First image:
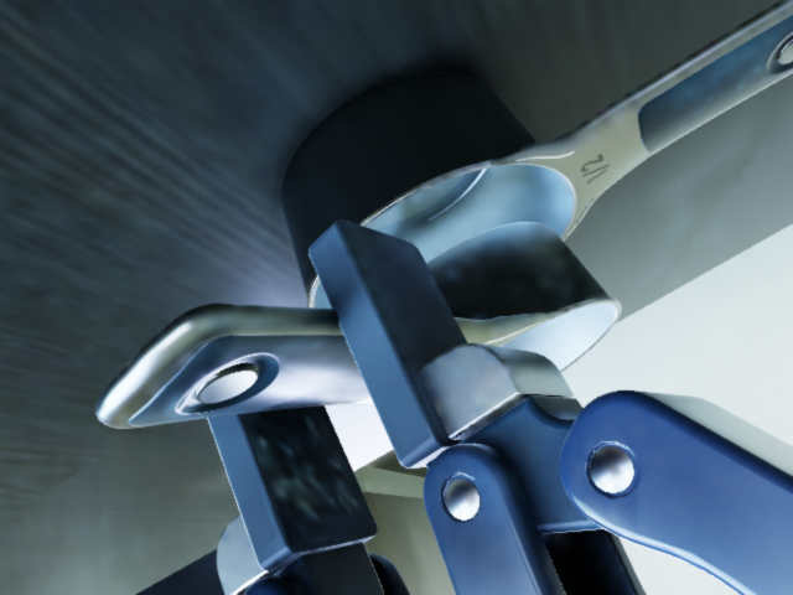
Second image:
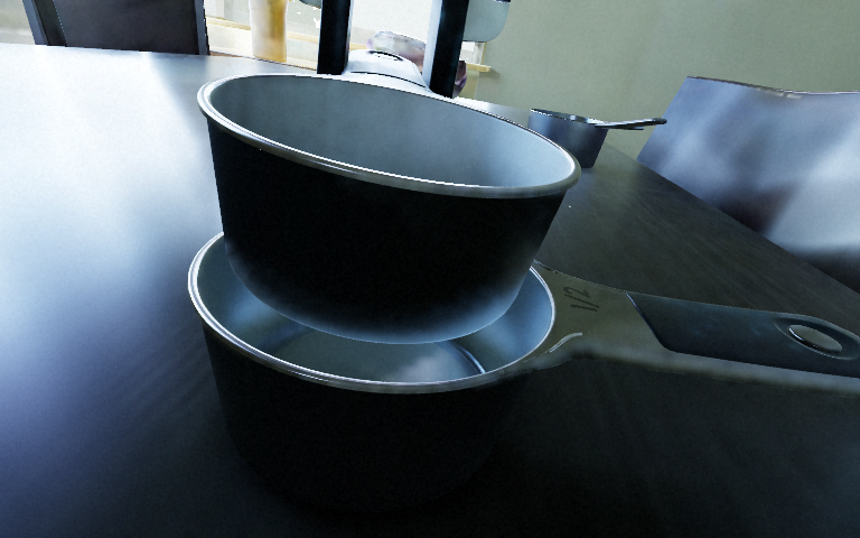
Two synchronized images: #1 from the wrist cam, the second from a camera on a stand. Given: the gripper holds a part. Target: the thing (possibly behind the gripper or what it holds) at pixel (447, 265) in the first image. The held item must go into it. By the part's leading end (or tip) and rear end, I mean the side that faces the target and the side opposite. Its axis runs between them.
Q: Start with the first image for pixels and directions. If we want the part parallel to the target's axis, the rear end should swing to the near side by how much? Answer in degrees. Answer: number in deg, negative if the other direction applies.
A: 4

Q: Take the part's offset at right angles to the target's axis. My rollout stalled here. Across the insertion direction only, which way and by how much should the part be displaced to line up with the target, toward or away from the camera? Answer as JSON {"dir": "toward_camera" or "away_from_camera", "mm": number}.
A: {"dir": "toward_camera", "mm": 5}

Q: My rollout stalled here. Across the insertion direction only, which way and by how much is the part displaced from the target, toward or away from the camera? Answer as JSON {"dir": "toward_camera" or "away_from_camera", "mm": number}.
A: {"dir": "away_from_camera", "mm": 5}

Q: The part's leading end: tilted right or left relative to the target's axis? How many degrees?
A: Left, 4°

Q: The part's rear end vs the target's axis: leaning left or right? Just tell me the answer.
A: Right
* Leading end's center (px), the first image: (460, 288)
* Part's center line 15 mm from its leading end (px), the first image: (491, 337)
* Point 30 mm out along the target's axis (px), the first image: (502, 368)
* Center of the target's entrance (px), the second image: (386, 265)
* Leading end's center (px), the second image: (380, 254)
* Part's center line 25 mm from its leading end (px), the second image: (402, 123)
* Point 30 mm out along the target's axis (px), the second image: (405, 116)
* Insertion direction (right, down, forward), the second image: [-0.16, 0.88, 0.44]
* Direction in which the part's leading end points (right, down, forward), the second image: [-0.20, 0.84, 0.50]
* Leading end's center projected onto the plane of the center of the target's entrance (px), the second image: (377, 276)
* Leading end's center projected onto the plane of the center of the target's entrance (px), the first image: (452, 273)
